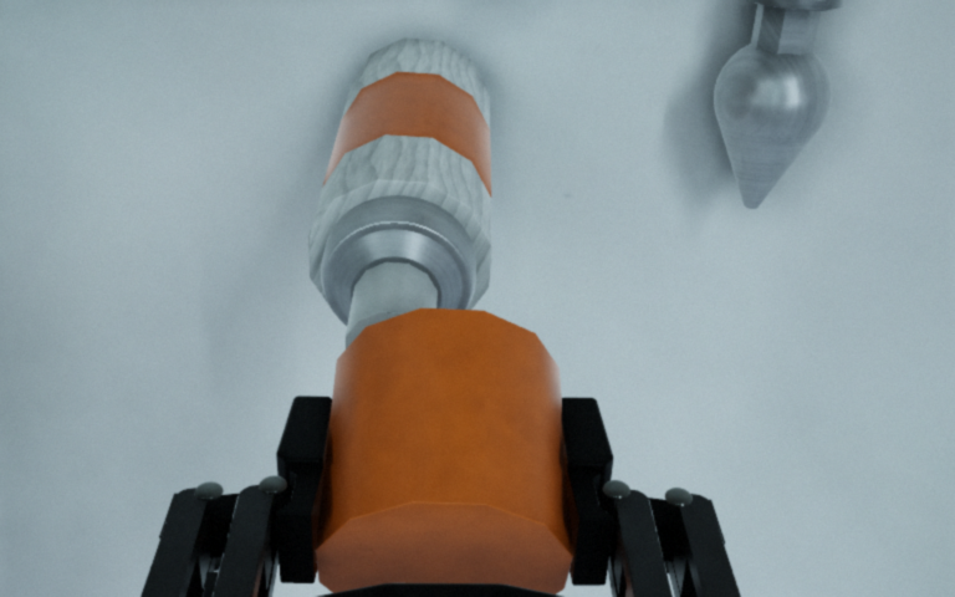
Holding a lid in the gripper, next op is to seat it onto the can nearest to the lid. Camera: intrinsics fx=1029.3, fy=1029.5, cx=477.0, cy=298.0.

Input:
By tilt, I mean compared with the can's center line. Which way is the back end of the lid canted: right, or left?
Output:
It's canted right.
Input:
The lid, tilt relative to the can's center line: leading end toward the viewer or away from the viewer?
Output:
Toward
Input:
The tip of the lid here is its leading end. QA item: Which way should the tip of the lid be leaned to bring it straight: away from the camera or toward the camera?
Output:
The tip should be leaned 14° away from the camera.
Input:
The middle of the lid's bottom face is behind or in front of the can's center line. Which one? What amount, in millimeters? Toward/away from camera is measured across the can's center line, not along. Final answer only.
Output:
2.6 mm in front
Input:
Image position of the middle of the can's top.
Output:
(389, 349)
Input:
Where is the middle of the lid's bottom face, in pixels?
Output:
(447, 380)
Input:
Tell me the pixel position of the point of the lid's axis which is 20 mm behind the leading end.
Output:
(445, 469)
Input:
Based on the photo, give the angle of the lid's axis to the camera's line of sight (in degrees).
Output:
52
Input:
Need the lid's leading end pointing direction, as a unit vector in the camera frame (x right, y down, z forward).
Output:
[0.00, -0.74, 0.68]
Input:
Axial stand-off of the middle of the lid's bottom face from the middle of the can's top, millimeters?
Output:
12.3 mm
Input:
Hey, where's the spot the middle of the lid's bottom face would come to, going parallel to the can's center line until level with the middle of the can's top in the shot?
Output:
(449, 343)
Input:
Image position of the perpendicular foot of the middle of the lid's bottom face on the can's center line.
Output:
(384, 386)
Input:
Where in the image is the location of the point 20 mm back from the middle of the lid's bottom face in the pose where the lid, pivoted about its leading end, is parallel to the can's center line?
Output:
(444, 450)
